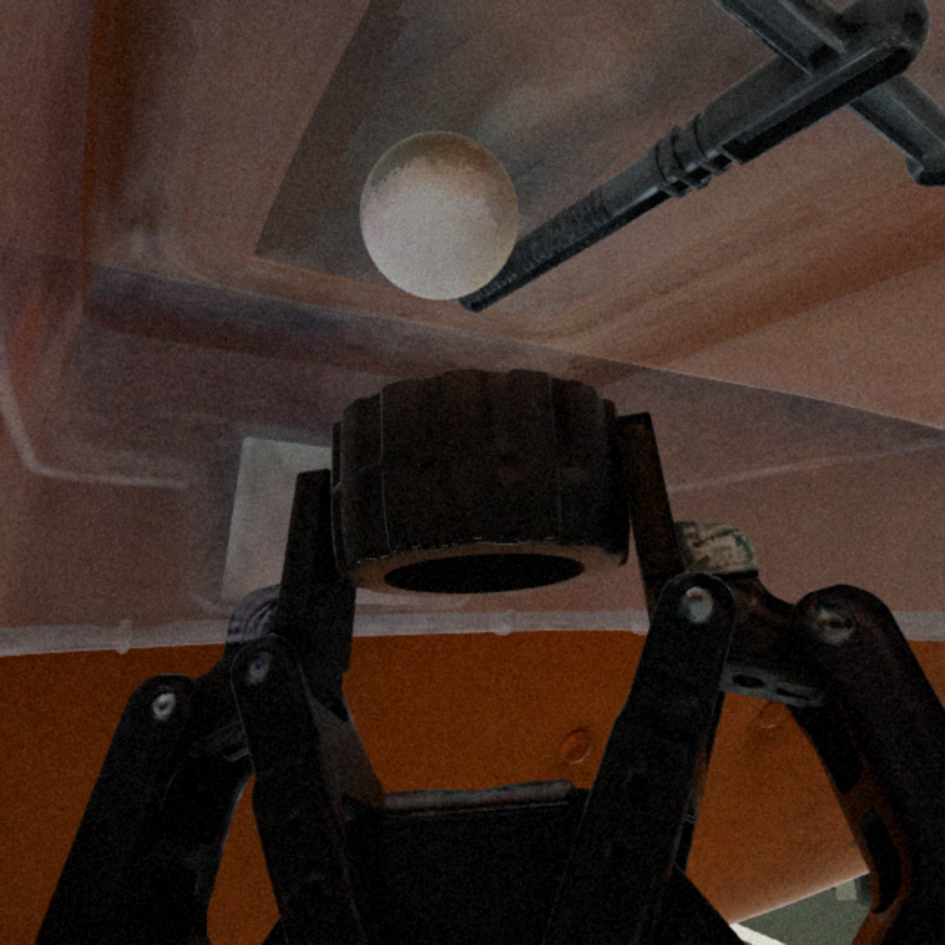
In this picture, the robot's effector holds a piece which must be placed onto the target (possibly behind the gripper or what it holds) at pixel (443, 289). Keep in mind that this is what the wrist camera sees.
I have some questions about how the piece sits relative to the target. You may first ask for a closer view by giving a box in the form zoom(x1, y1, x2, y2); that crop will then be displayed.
zoom(180, 180, 610, 610)
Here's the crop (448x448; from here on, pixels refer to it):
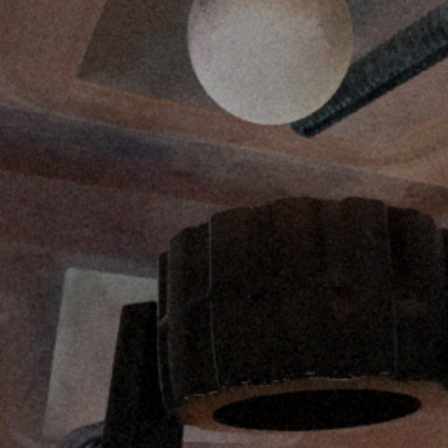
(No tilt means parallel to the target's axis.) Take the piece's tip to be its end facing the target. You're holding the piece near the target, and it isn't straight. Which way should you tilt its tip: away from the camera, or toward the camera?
toward
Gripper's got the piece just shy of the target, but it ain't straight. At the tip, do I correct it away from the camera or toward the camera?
Toward
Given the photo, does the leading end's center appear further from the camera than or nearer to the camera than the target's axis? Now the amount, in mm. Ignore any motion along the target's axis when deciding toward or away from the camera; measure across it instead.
0.0 mm
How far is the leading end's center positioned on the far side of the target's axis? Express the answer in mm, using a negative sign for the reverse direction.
0.0
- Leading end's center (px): (308, 261)
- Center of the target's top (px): (274, 114)
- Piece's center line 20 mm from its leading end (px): (313, 354)
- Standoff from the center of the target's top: 33.7 mm
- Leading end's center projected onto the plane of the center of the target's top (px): (300, 112)
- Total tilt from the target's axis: 6°
